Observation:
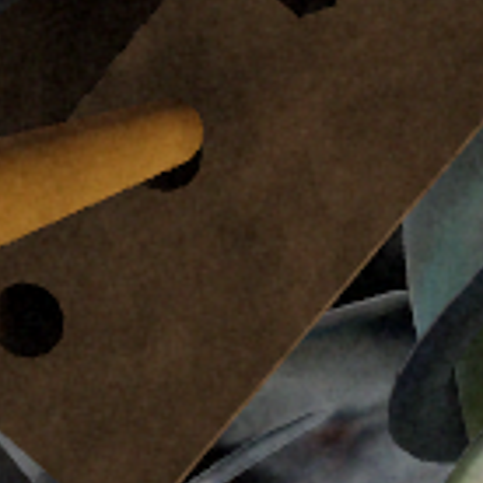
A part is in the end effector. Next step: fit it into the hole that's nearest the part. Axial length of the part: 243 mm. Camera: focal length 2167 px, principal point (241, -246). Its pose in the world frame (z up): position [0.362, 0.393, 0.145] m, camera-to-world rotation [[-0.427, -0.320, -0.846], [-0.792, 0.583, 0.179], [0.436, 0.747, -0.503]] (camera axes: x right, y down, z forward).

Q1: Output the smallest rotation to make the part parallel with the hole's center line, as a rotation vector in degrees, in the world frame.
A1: [-3, -7, 6]

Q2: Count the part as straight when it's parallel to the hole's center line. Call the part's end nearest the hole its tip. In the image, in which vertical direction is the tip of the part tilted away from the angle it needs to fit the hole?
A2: Down

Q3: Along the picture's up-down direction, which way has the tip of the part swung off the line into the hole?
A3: Downward

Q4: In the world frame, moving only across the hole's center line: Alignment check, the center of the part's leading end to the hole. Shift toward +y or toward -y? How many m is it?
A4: +y, 0.003 m

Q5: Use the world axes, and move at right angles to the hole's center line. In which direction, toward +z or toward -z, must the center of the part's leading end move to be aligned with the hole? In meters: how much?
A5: +z, 0.001 m

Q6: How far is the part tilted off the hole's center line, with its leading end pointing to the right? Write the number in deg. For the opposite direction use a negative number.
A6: -0.8

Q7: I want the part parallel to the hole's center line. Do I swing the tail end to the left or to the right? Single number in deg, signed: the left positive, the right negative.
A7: 0.8

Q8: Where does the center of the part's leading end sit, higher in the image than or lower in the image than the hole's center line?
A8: Higher

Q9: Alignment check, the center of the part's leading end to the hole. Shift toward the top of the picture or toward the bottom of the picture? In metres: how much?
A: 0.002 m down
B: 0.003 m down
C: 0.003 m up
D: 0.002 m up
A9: B
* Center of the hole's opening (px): (163, 153)
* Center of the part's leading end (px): (174, 130)
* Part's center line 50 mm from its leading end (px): (50, 172)
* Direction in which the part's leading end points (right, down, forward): [0.16, 0.11, 0.98]
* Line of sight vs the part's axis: 11.4 degrees
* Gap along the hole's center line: 0.003 m
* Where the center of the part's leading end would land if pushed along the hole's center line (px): (180, 122)
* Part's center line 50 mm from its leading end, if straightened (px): (39, 286)
